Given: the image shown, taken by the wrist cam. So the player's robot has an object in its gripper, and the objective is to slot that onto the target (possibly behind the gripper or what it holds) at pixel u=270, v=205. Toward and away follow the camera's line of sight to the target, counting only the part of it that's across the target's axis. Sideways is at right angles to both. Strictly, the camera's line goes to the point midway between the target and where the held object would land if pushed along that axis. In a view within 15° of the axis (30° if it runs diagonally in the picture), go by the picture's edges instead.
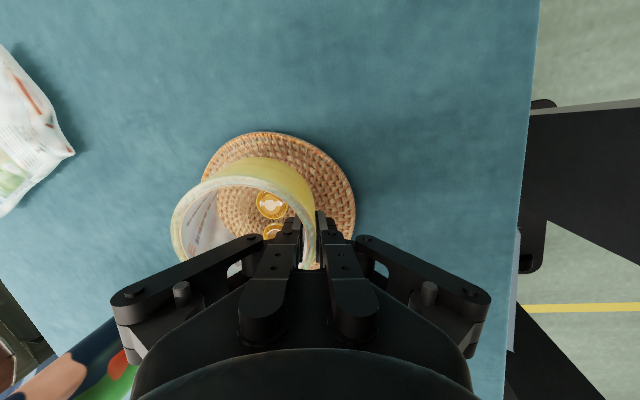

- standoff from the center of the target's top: 11 mm
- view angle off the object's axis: 28°
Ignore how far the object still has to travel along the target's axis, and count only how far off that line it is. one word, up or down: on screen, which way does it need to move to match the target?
down
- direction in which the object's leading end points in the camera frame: [-0.05, -0.39, 0.92]
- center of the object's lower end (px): (263, 208)
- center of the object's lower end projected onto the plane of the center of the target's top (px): (268, 204)
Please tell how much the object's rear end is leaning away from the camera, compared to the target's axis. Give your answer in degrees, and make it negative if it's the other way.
-8
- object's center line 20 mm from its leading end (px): (257, 219)
